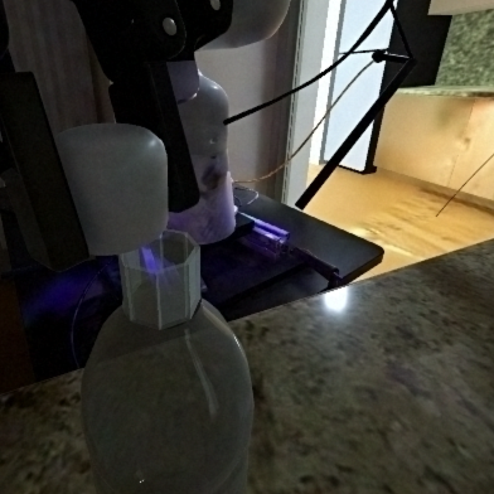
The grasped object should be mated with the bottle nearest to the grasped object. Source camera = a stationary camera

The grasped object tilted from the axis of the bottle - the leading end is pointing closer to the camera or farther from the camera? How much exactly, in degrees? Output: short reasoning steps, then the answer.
Leading end at (113, 219)
20 mm back along its center line: (106, 147)
If it were straight, that would be at (103, 144)
The difference has a component of 2.4 px closer to the camera
At about 0.97 px/mm, that's 2.4 / 0.97 = 2.5 mm
Its tail end leans asin(2.5 / 20) = 7° that way, so its leading end points farther from the camera
=> Farther, 7°
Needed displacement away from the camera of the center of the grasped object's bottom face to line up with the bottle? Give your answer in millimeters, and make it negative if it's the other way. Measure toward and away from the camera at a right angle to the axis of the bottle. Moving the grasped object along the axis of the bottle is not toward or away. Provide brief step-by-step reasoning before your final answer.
Leading end at (113, 219), bottle at (158, 247)
Gap along the axis ≈ 10.5 mm
Pushed straight on, it lands at (117, 254)
Its miss has a component of 1.0 px closer to the camera
Scale that way ≈ 1.98 px/mm
Offset = 1.0 / 1.98 = 0.5 mm
=> +0.5
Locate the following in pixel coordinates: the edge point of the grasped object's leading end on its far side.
(113, 193)
